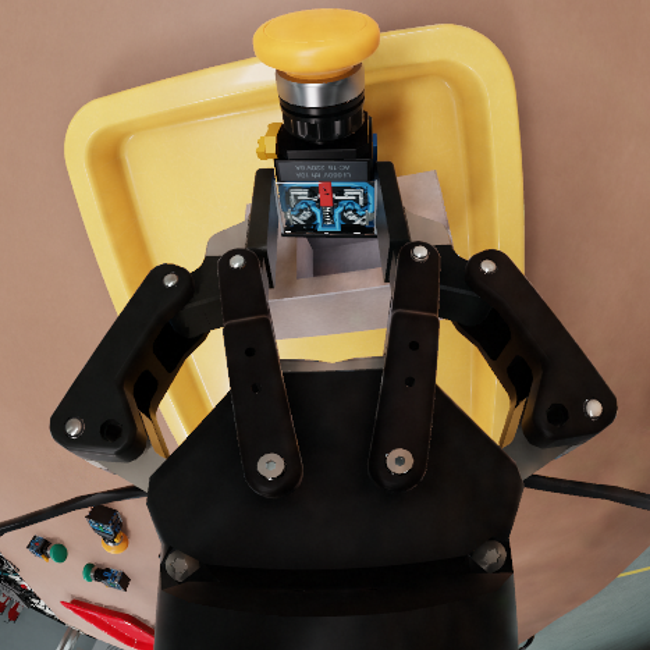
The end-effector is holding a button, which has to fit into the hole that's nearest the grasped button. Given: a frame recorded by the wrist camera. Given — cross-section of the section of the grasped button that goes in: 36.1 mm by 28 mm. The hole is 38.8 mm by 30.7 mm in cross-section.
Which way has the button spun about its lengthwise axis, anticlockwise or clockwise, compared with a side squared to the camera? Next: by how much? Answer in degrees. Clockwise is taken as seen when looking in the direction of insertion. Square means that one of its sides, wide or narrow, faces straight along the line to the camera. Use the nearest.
Clockwise, 7 degrees
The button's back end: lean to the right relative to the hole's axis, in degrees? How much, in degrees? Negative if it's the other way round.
13
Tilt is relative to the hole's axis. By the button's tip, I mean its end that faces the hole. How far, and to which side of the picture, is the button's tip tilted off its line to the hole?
13° to the left
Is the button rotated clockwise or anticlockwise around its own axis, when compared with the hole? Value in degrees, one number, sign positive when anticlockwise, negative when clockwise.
-5
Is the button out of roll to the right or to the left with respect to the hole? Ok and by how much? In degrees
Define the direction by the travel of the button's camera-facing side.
Left, 5 degrees
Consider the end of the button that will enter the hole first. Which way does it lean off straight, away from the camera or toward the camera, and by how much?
Toward the camera, 8°
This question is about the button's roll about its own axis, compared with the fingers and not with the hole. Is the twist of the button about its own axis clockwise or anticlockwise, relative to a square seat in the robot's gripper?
Clockwise
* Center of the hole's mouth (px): [339, 242]
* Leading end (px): [331, 212]
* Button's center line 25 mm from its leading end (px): [327, 162]
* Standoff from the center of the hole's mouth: 22.1 mm
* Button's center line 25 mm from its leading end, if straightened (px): [315, 172]
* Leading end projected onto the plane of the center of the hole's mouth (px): [343, 241]
